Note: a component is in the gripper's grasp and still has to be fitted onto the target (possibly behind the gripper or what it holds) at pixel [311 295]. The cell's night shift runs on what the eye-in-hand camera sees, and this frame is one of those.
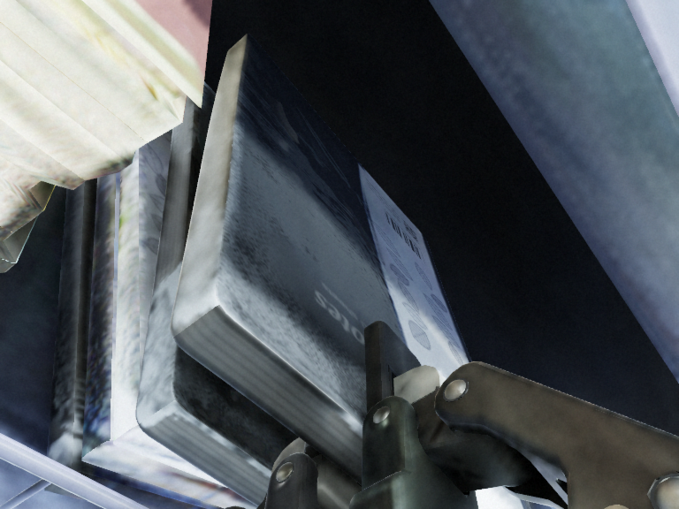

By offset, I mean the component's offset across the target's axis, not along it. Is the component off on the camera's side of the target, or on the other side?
the camera's side
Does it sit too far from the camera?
No.
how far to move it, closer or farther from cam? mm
farther, 23.8 mm
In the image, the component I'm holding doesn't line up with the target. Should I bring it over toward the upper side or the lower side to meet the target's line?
upper
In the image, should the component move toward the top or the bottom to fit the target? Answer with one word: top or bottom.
top
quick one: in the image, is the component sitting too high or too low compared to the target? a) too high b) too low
b
